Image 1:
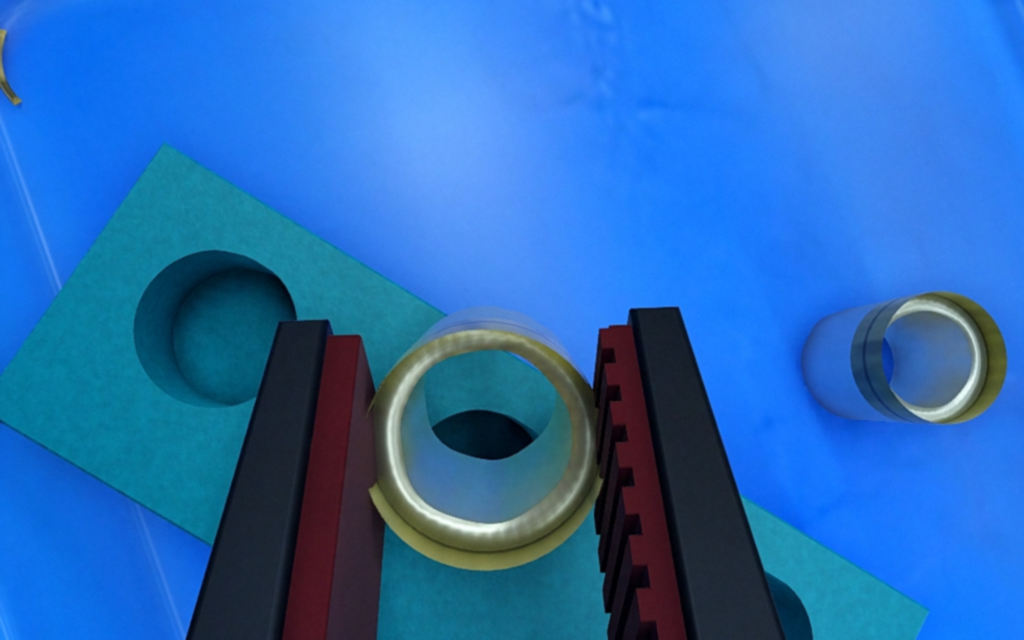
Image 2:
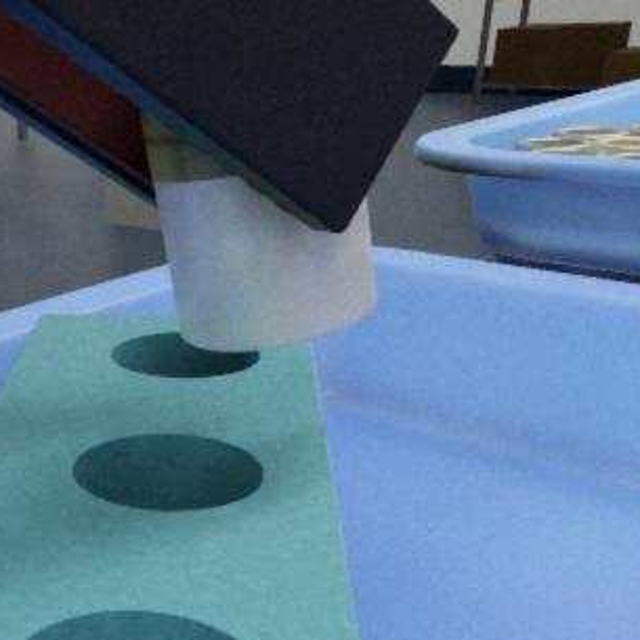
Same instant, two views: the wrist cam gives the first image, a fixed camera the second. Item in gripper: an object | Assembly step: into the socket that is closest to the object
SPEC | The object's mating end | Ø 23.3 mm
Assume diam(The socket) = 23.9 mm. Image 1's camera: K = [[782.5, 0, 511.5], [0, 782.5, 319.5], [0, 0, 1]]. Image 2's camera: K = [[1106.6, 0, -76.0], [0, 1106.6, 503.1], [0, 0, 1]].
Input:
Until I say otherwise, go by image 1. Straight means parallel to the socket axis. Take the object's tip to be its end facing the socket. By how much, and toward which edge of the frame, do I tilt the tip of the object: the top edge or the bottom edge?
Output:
10° toward the bottom edge

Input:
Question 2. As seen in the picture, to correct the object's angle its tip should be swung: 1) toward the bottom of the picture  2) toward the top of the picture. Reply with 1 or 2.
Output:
1

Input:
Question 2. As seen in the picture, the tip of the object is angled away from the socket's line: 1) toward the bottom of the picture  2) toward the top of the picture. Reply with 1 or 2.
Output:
2

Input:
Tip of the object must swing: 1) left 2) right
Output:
1

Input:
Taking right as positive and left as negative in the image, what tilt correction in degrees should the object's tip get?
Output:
-5°

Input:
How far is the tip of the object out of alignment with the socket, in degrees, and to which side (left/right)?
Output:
5 degrees, right

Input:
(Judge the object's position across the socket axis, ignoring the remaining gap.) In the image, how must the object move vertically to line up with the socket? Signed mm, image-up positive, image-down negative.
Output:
-14.4 mm

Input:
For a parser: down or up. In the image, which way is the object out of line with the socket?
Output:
up
